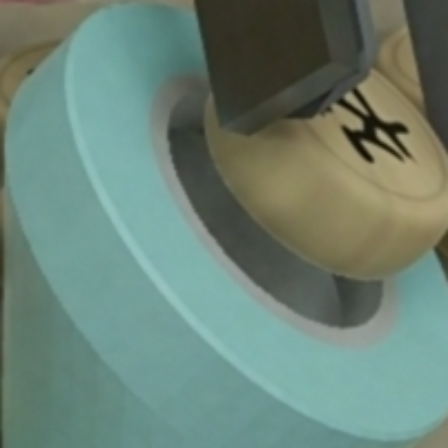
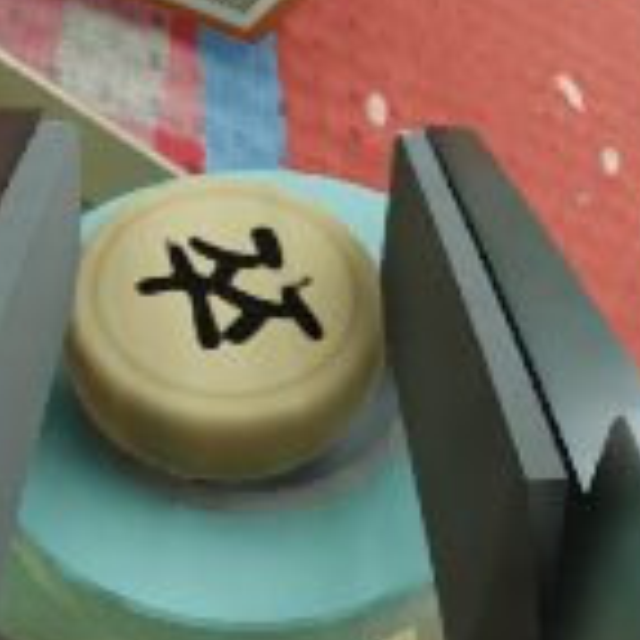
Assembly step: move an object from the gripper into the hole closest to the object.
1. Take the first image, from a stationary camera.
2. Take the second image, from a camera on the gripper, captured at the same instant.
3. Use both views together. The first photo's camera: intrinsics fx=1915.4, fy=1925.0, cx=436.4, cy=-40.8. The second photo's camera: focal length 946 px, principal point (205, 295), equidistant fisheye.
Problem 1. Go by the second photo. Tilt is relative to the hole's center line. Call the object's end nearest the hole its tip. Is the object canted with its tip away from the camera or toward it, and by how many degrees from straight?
Tip away from the camera, 4°

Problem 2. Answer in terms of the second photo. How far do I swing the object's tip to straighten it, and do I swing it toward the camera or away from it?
4°, toward the camera

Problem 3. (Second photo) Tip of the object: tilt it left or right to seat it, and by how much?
Right by 4°

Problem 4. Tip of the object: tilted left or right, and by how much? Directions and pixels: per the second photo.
Left by 4°

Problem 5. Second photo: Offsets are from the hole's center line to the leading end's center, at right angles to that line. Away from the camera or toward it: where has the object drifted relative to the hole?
Toward it

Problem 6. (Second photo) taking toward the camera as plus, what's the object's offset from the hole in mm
+2 mm

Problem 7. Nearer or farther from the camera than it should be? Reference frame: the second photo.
nearer

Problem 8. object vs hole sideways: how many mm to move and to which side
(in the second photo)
3 mm, right

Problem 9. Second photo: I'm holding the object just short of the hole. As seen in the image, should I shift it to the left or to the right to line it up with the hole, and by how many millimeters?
To the right, 3 mm
